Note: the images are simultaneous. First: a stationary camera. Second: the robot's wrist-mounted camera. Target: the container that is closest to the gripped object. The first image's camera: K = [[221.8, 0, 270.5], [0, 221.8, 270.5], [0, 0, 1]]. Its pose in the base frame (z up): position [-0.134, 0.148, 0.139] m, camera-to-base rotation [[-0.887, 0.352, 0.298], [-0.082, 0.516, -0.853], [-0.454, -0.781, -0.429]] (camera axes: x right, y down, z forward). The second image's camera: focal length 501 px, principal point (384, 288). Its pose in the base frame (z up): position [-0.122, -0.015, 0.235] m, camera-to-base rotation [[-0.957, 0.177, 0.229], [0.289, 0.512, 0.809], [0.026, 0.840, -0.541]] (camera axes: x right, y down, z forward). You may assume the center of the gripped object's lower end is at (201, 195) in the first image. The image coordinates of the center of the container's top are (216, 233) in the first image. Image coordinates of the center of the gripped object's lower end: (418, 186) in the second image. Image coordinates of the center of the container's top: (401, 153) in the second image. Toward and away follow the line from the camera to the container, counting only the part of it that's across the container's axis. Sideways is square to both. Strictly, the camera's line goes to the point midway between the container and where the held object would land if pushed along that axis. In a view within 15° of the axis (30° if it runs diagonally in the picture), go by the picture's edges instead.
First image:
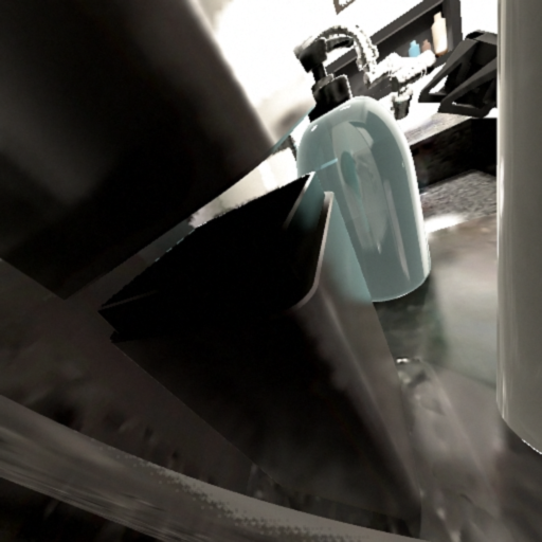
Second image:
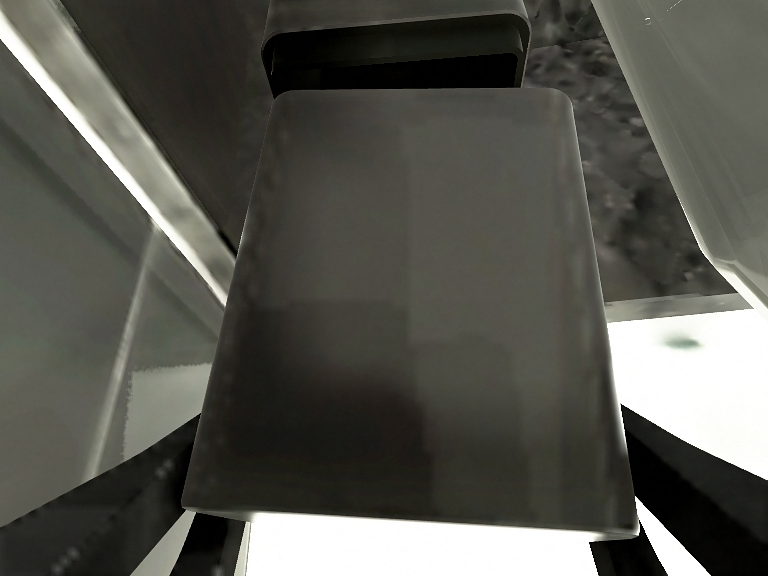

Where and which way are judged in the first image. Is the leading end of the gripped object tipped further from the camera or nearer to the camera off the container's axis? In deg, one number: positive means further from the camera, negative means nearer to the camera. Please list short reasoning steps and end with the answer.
Leading end at (201, 195)
30 mm back along its center line: (110, 81)
If it were straight, that would be at (124, 73)
The difference has a component of 0.6 px nearer to the camera
At about 2.47 px/mm, that's 0.6 / 2.47 = 0.2 mm
Its tail end leans asin(0.2 / 30) = 0° that way
Answer: 0

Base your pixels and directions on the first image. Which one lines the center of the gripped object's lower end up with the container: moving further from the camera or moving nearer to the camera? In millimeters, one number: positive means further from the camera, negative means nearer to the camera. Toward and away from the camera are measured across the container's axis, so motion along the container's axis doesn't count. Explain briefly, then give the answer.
The first image: leading end at (201, 195), container at (216, 233)
The second image: leading end at (418, 186), container at (401, 153)
Let g be the gap along the axis, d the offset away from the first image's camera, and s the offset to the right in the first image
s ≈ 2.3 mm
In the first image it looks 11.1 mm out along the axis: 0.98 g + 0.18 d = 11.1
In the second image it looks 9.1 mm out along the axis: 0.67 g - 0.59 d - 0.45 s = 9.1
Solving: g = 12.0 mm, d = -3.6 mm
Answer: 3.6
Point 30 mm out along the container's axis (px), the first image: (153, 136)
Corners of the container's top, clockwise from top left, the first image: (90, 313), (200, 224), (316, 169), (267, 261)
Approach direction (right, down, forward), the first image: [0.45, 0.78, 0.43]
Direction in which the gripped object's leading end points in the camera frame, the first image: [0.55, 0.71, 0.44]
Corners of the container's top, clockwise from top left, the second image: (268, 63), (527, 44), (495, 216), (314, 227)
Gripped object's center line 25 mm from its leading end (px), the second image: (415, 265)
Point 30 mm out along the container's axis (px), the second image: (406, 235)
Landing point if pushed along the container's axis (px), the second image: (415, 155)
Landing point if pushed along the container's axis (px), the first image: (224, 230)

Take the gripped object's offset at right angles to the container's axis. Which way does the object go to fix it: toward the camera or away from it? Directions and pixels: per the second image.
Toward the camera, 1.5 mm.

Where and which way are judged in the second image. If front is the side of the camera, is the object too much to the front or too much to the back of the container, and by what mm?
Too much to the back, 1.5 mm.
